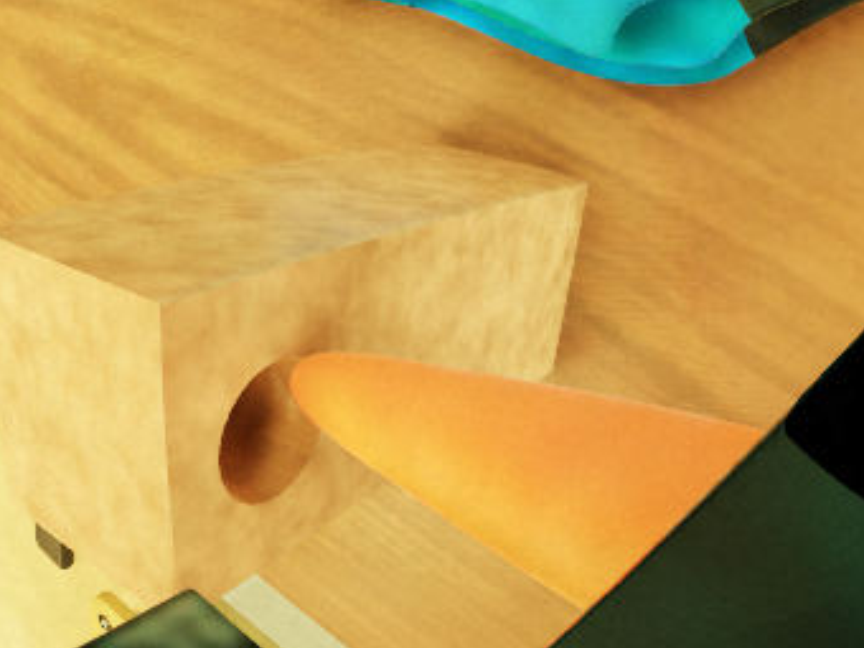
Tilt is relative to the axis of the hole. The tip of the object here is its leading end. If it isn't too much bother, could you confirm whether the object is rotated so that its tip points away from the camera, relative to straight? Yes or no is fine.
No
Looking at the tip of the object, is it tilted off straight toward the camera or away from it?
Toward
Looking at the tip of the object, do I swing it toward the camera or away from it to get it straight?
Away
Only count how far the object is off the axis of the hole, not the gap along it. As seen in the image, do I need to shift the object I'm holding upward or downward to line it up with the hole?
downward
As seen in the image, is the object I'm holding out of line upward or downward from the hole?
upward
